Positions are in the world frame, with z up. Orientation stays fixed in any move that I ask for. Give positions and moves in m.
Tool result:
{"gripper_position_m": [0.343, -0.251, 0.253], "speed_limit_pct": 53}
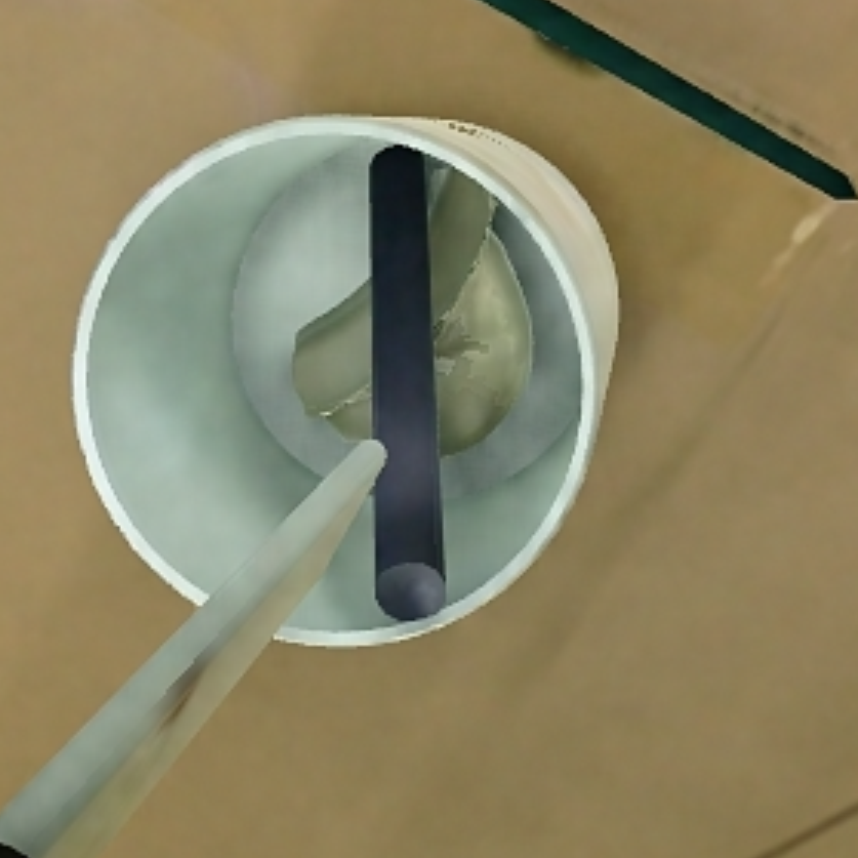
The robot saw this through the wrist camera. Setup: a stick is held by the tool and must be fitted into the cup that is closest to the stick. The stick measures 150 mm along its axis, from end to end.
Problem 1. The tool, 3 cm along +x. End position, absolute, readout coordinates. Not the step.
[0.373, -0.251, 0.253]

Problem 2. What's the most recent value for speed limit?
53%
